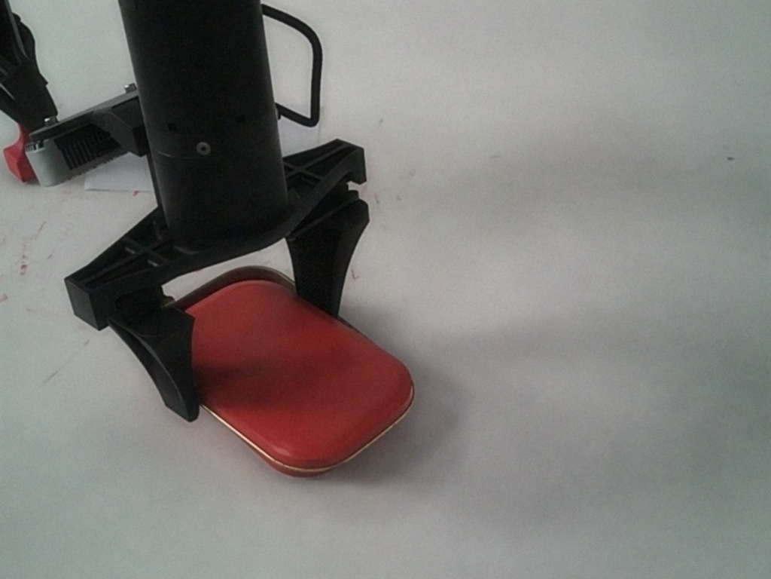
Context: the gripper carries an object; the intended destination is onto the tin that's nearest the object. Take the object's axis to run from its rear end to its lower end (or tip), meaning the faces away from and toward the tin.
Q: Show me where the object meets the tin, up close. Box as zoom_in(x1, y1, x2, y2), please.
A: zoom_in(80, 149, 510, 579)
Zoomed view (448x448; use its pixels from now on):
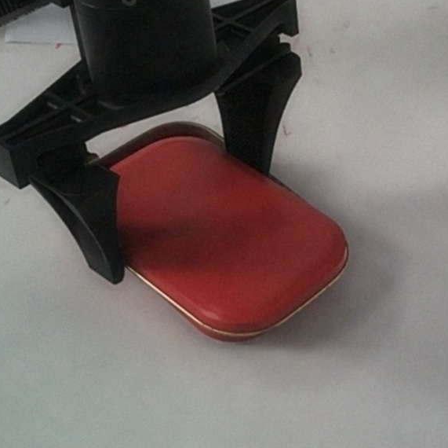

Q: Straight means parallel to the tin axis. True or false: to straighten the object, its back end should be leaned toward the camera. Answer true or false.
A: true

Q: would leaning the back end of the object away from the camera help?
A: no

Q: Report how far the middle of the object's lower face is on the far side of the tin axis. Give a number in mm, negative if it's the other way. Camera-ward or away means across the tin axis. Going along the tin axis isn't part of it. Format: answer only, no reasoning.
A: -22

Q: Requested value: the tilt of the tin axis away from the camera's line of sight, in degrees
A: 43°

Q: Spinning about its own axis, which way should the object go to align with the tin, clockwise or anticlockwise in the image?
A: It should go clockwise.

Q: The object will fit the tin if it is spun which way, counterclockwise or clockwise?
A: clockwise

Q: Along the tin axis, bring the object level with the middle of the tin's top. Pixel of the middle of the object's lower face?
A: [210, 241]

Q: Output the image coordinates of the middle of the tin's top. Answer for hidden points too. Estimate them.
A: [204, 208]

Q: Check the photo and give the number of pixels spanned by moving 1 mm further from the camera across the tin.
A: 1.5

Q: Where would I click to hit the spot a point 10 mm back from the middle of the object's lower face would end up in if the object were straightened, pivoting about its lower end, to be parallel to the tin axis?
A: [208, 217]

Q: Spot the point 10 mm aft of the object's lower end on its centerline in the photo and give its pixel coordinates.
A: [207, 216]

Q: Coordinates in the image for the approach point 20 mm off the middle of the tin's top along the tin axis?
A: [201, 180]
